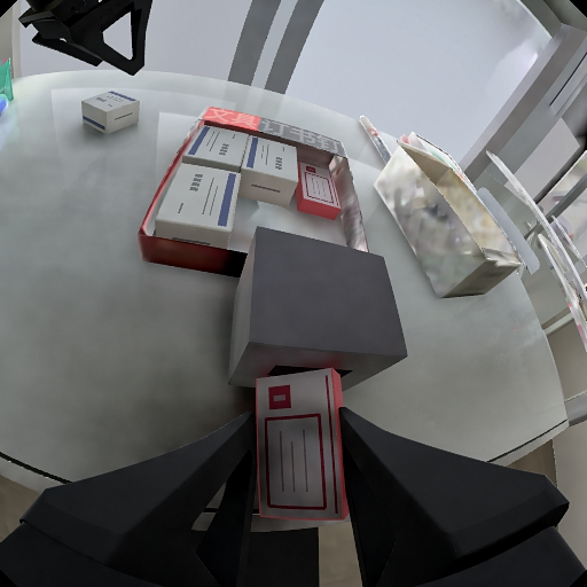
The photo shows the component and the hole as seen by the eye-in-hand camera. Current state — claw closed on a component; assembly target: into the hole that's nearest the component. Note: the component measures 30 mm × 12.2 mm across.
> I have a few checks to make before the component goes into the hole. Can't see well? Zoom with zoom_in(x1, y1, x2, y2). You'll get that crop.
zoom_in(180, 337, 430, 587)
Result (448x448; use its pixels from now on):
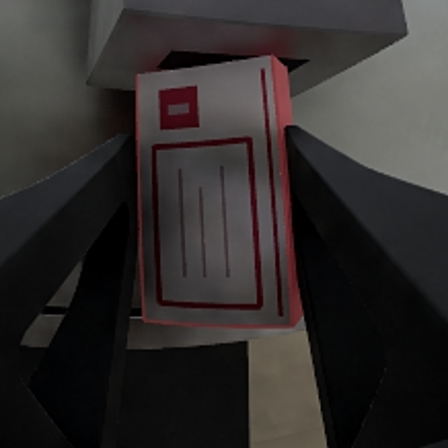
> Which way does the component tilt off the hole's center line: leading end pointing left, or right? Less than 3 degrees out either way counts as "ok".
ok
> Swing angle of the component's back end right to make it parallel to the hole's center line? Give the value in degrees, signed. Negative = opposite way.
-1
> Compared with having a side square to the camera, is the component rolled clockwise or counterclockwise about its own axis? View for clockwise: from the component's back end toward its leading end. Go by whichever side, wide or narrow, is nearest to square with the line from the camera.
counterclockwise
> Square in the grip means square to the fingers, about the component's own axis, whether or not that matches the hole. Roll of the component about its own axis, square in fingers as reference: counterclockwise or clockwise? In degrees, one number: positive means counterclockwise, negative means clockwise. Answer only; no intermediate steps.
19
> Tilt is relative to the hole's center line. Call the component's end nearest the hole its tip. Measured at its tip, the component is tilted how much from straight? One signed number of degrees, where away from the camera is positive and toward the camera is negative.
-2°
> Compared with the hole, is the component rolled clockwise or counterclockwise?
counterclockwise
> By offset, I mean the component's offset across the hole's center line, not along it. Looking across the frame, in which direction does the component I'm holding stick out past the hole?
To the left.
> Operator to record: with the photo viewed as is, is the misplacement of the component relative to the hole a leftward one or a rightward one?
Leftward
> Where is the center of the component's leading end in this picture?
(211, 71)
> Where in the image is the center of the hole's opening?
(233, 65)
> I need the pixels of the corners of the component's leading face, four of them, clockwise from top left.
(135, 74), (273, 54), (287, 66), (160, 84)
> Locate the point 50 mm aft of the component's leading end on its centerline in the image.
(224, 306)
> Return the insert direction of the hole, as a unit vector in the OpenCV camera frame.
[-0.03, -0.84, 0.55]
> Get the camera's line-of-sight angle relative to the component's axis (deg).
76 degrees
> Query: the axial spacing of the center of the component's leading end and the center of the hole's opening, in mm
1.5 mm
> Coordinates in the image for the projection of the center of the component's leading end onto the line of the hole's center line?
(234, 71)
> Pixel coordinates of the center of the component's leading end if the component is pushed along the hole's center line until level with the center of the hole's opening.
(211, 64)
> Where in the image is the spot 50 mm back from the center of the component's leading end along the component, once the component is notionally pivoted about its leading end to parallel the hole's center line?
(220, 308)
